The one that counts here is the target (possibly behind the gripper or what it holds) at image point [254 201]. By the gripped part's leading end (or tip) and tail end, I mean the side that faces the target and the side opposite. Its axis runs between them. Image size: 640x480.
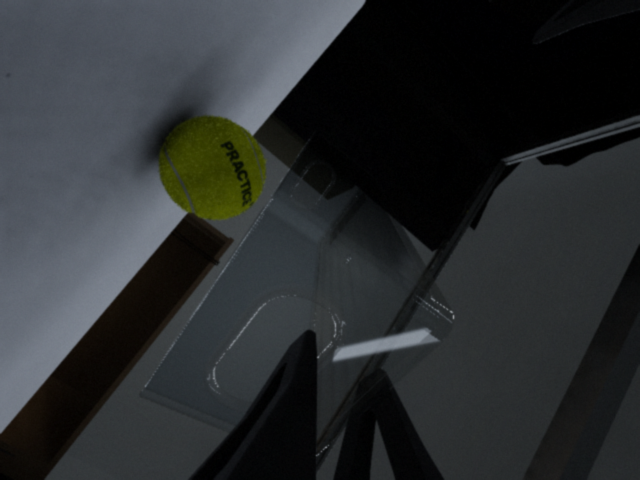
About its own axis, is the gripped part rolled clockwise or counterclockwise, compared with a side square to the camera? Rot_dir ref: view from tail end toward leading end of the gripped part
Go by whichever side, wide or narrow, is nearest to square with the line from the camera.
Counterclockwise
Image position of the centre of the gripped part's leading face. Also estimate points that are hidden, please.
(266, 203)
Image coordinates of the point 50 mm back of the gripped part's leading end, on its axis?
(325, 243)
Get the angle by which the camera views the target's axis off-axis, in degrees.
89 degrees
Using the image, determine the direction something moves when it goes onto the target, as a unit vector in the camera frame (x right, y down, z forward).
[-0.77, -0.61, -0.21]
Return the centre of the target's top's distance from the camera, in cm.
22.6 cm
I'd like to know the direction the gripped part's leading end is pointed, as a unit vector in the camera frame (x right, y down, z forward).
[-0.81, -0.55, -0.20]
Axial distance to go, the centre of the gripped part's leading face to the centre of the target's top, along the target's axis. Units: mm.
7.3 mm
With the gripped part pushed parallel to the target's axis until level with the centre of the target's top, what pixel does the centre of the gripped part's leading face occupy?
(257, 196)
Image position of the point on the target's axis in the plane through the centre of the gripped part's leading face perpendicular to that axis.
(262, 207)
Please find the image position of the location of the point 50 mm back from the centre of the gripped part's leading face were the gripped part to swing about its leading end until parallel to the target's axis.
(322, 248)
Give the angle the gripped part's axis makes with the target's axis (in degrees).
4 degrees
